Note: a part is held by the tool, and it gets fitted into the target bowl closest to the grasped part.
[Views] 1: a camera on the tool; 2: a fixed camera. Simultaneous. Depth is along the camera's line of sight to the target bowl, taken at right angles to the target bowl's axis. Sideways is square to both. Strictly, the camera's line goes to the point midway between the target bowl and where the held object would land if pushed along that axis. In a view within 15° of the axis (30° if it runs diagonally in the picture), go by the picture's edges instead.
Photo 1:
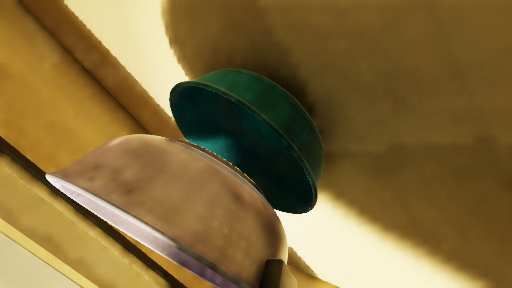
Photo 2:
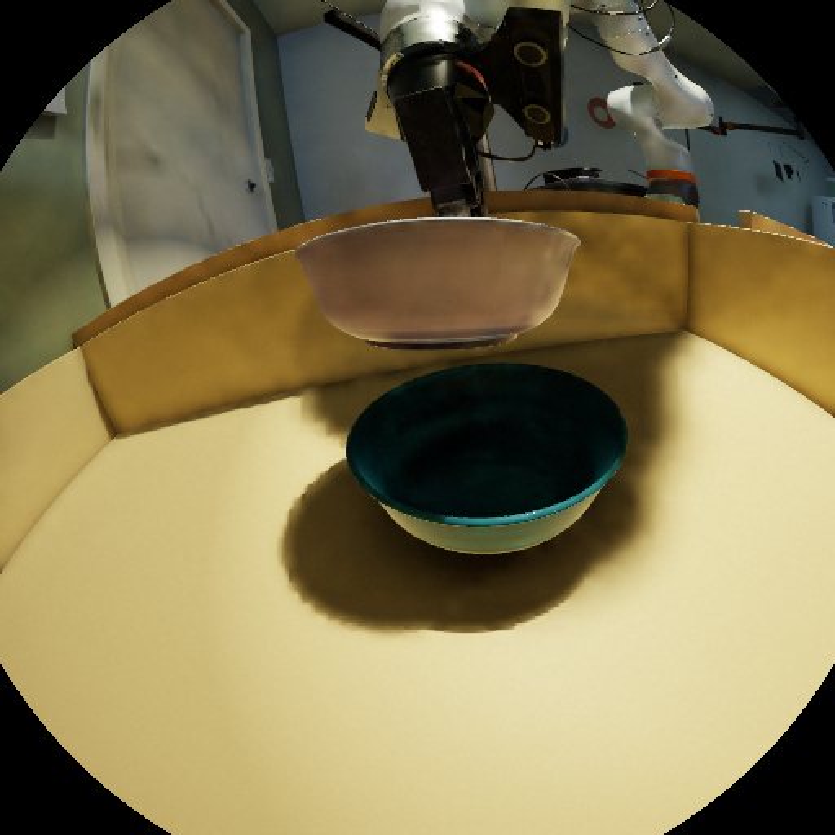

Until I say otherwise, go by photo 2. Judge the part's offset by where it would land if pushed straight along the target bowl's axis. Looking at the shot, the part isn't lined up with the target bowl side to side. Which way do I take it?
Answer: Right

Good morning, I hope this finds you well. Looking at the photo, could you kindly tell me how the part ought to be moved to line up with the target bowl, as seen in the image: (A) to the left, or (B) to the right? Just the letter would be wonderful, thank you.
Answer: B

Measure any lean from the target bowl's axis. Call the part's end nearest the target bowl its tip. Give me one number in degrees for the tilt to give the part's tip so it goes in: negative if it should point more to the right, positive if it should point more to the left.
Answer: -5.8°

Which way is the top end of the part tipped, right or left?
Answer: It's tipped right.

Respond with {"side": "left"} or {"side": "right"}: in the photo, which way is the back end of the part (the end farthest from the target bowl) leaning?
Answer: {"side": "right"}

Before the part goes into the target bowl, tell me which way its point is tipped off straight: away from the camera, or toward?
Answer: Toward

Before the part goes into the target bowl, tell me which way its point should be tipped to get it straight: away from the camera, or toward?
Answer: Away

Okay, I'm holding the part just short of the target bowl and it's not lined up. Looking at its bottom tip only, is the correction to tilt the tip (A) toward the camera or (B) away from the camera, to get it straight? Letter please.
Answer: B

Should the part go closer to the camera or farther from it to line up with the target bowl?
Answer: Closer
